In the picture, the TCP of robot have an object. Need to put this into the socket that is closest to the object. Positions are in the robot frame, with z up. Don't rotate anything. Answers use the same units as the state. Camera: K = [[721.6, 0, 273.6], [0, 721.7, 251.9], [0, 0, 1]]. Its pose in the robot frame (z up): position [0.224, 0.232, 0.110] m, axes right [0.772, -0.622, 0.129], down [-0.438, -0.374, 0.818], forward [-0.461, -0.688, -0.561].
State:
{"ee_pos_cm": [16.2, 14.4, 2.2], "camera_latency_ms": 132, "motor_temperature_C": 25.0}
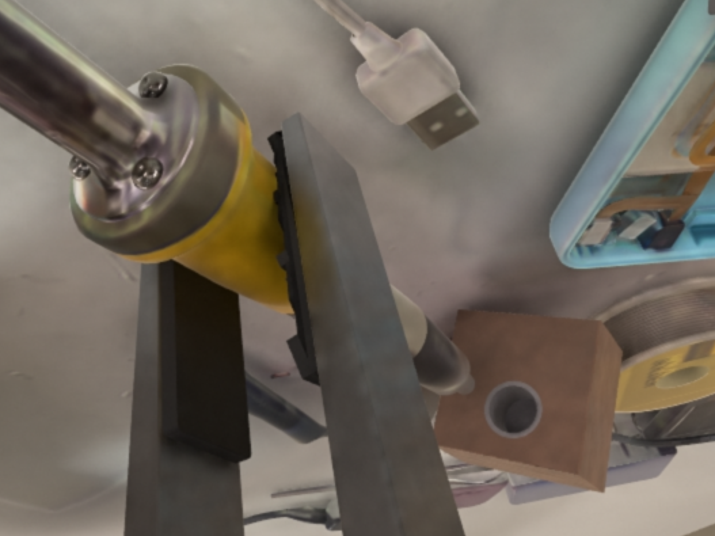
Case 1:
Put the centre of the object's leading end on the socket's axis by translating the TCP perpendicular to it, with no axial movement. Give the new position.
[16.9, 14.3, 2.7]
